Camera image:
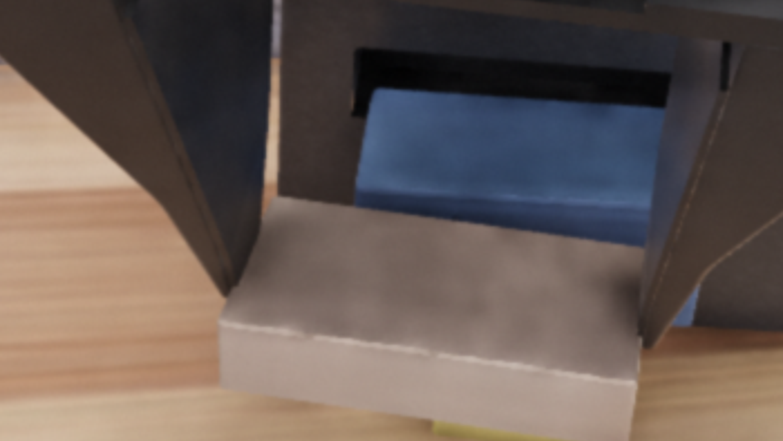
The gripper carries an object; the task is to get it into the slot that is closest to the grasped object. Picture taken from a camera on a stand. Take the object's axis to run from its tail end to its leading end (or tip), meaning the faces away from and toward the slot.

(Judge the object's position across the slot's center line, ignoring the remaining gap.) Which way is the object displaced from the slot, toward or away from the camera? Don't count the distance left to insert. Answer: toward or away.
away
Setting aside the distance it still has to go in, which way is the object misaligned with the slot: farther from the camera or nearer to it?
Farther
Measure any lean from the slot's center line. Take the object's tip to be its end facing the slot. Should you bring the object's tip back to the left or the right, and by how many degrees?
The left, 7°
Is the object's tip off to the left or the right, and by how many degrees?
The right, 7°
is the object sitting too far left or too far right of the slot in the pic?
too far left
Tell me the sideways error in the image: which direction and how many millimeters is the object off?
Left, 9.7 mm
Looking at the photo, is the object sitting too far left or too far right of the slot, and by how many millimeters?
Too far left, 9.7 mm
